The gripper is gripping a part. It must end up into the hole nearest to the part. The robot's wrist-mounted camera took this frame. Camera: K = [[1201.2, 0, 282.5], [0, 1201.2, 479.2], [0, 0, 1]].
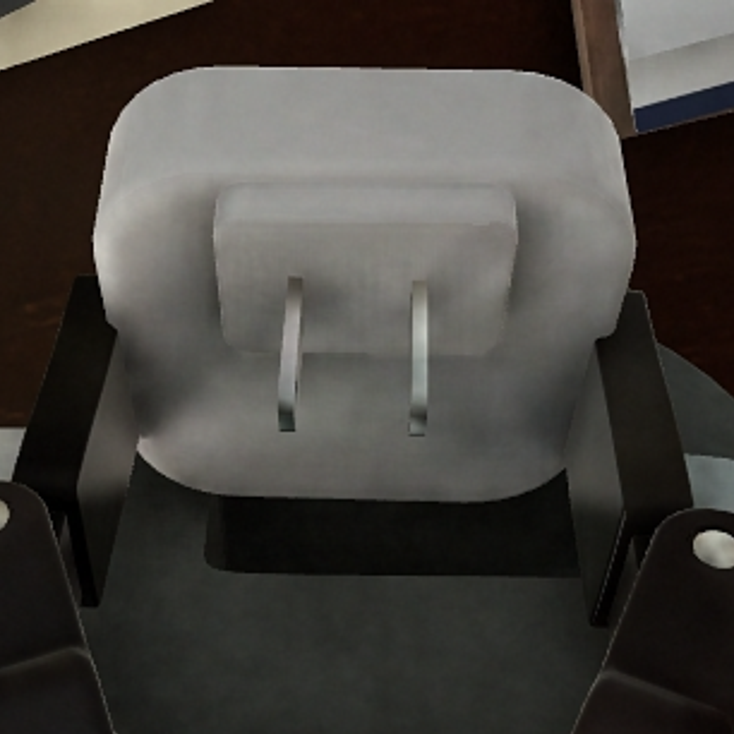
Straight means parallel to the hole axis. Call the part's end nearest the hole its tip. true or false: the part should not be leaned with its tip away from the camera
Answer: true

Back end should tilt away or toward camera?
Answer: away

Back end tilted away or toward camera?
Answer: toward

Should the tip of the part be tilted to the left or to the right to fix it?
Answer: The tip should be tilted to the right.

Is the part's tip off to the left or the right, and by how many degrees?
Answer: The left, 1.8°

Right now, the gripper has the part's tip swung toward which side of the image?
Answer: Left

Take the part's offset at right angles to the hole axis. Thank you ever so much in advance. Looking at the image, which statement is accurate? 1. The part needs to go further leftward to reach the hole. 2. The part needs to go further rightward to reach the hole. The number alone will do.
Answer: 2

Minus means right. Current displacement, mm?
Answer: 11.4 mm

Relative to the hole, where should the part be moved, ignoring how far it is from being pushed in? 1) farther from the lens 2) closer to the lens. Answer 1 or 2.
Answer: 2
